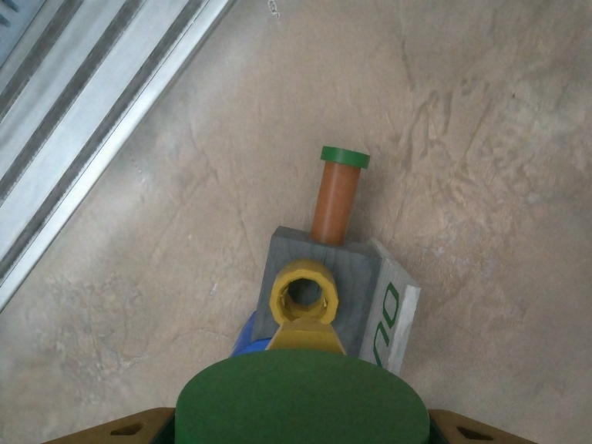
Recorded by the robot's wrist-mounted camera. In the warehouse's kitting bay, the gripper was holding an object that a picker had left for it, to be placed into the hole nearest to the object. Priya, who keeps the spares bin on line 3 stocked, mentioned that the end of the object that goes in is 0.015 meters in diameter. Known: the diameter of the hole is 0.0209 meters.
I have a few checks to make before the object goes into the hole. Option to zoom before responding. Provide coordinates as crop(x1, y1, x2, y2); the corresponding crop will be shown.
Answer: crop(200, 204, 440, 444)
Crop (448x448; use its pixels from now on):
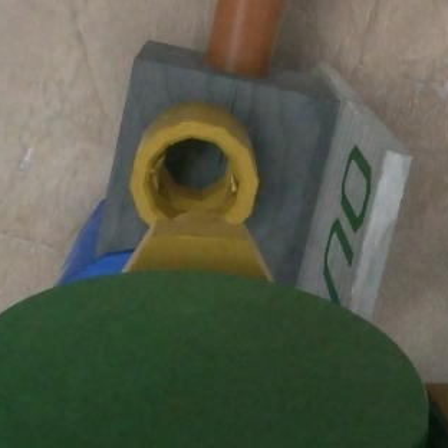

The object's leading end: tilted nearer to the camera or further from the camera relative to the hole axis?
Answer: further

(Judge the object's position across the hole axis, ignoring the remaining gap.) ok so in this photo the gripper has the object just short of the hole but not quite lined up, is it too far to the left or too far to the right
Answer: too far to the right

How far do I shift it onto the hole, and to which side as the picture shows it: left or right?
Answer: 2.3 mm to the left

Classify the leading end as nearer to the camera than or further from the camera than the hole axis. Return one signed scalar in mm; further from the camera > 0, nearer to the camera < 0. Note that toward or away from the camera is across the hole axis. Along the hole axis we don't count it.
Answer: 0.1

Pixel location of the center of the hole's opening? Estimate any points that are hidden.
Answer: (193, 184)

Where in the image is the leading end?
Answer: (199, 246)

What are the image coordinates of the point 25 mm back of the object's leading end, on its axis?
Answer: (196, 305)

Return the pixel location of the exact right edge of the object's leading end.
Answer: (239, 250)

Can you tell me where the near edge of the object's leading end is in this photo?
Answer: (202, 208)

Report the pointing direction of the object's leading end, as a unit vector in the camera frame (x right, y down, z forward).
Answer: [0.05, -0.08, 1.00]

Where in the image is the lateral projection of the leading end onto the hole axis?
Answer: (187, 244)

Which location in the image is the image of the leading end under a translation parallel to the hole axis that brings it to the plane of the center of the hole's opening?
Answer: (203, 185)

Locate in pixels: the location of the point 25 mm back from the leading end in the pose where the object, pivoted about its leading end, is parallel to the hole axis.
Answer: (196, 312)
